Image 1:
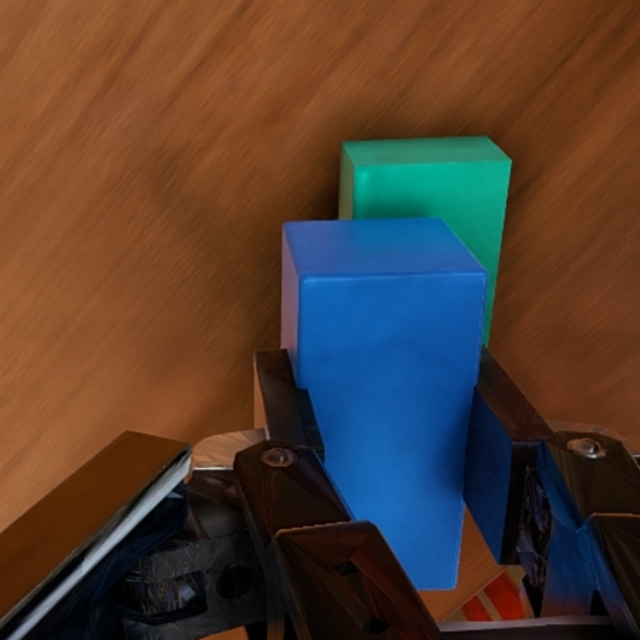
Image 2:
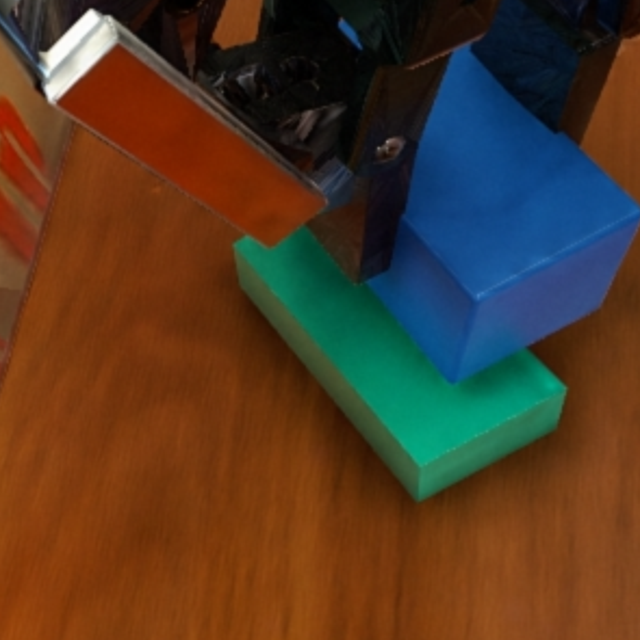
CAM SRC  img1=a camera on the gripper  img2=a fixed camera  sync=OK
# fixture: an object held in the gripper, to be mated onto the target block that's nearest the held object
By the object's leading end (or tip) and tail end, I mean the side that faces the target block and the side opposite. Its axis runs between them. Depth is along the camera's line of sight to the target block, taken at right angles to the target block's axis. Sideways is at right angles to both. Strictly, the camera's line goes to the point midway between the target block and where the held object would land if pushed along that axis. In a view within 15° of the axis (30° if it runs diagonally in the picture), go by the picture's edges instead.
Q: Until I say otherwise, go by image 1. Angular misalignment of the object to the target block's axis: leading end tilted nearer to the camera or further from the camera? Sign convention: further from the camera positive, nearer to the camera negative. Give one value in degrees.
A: 6
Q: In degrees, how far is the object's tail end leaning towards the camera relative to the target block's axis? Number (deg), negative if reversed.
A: 6
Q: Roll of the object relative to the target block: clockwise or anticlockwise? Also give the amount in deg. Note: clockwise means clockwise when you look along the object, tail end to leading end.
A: 1° clockwise
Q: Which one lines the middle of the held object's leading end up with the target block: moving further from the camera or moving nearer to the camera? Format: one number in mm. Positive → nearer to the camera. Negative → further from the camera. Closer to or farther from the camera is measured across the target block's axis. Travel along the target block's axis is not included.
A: 2.6
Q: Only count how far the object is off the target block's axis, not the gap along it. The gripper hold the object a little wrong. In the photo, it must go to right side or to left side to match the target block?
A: Right side
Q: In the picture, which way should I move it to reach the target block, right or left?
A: right
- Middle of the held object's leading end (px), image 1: (355, 367)
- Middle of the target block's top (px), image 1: (419, 313)
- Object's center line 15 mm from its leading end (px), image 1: (369, 403)
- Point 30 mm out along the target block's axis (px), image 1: (463, 399)
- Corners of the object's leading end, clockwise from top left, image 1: (281, 219), (442, 215), (420, 497), (278, 501)
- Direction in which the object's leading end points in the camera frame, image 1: [-0.01, -0.38, 0.93]
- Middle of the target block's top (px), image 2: (385, 309)
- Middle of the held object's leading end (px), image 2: (421, 229)
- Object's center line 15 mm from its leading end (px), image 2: (430, 181)
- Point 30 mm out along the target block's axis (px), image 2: (388, 206)
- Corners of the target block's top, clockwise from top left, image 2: (231, 243), (356, 174), (569, 388), (419, 468)
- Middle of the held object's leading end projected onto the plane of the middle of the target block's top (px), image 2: (419, 246)
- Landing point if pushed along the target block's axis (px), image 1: (350, 353)
